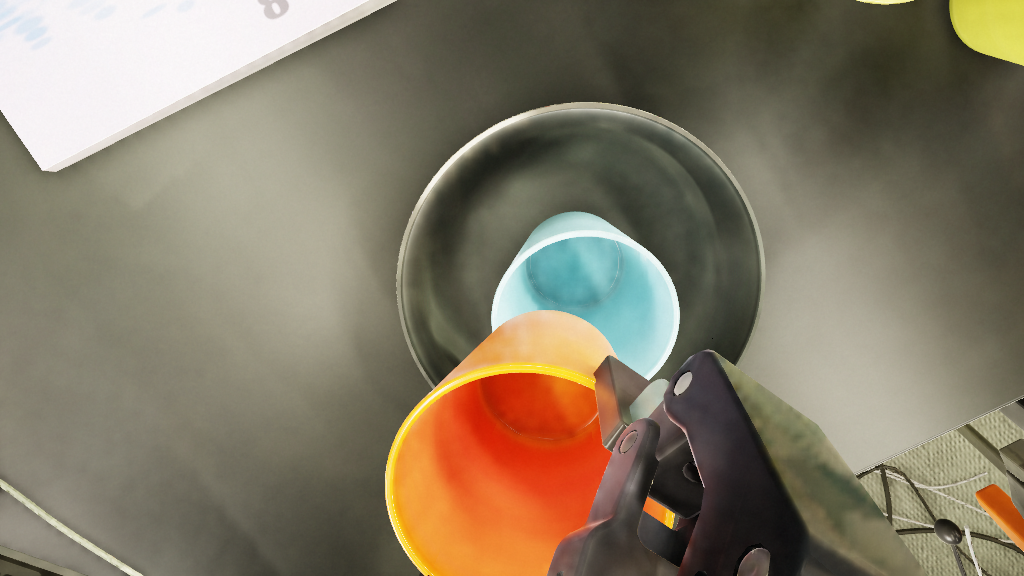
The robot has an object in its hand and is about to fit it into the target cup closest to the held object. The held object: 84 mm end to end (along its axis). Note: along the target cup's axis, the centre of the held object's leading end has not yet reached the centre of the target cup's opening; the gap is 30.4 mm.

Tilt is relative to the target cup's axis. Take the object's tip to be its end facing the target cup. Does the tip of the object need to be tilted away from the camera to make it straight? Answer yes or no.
no
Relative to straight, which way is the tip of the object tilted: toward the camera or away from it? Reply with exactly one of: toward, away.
away
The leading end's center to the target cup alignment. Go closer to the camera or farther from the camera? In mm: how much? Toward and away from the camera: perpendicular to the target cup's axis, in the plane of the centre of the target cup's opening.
8.6 mm closer
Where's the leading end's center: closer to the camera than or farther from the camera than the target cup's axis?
Farther
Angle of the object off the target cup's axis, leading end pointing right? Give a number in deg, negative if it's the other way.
+4.4
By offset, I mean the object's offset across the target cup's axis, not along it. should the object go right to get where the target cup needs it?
yes
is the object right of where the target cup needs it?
no
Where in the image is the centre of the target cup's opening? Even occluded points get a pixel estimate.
(585, 321)
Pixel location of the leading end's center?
(547, 377)
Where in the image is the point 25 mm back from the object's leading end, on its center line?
(542, 405)
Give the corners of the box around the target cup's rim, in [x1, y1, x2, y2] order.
[496, 236, 673, 399]
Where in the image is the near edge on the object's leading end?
(539, 308)
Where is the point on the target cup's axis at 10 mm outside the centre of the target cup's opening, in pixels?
(586, 330)
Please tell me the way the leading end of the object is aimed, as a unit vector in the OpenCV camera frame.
[0.11, -0.27, 0.96]
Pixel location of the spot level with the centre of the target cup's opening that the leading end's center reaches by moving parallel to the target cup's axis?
(545, 344)
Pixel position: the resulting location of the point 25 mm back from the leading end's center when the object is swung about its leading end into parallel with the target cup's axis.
(548, 409)
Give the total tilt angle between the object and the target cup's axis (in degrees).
6.2
